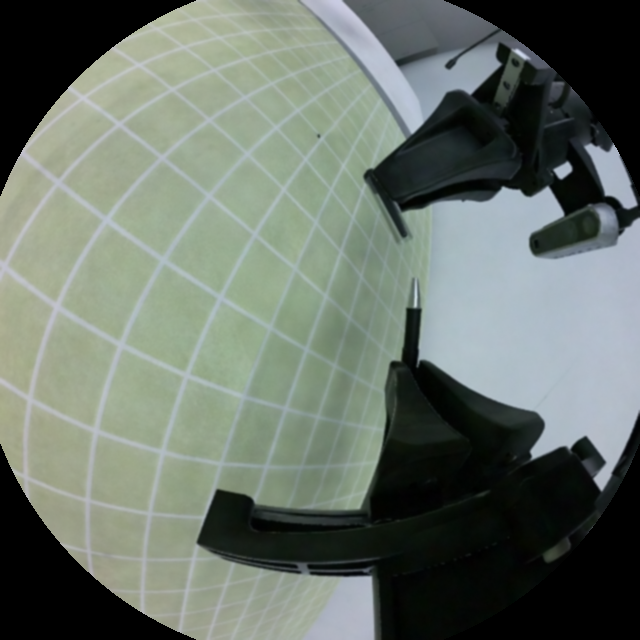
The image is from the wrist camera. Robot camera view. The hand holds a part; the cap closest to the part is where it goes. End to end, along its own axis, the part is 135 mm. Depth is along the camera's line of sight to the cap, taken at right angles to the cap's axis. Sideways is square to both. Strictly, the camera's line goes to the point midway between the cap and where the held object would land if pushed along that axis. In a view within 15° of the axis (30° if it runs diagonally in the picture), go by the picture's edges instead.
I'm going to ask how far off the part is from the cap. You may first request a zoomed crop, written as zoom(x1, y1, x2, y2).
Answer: zoom(350, 210, 470, 330)
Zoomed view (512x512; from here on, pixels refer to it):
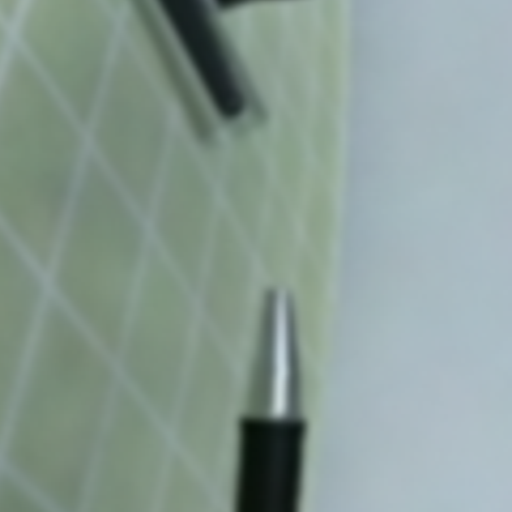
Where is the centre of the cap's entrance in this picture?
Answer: x=235, y=131
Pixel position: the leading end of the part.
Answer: x=278, y=288
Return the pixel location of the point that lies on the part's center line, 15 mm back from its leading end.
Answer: x=273, y=414
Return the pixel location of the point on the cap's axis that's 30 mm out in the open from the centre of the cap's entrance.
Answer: x=334, y=366
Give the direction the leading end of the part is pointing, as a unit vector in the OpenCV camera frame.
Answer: [0.02, -0.99, -0.14]
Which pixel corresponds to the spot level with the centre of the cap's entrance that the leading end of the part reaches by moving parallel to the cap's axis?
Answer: x=215, y=143
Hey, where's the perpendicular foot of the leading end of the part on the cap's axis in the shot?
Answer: x=299, y=278
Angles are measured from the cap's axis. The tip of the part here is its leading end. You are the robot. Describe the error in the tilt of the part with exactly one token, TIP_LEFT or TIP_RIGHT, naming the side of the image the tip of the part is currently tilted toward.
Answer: TIP_RIGHT
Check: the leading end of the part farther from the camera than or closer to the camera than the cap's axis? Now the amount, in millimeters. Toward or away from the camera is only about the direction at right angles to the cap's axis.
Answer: Unclear from this view: somewhere between 1.0 mm closer and 9.0 mm farther. A closer look or another angle would help.
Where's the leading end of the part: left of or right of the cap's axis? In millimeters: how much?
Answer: 2.8 mm left
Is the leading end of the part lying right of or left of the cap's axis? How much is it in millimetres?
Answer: 2.8 mm left
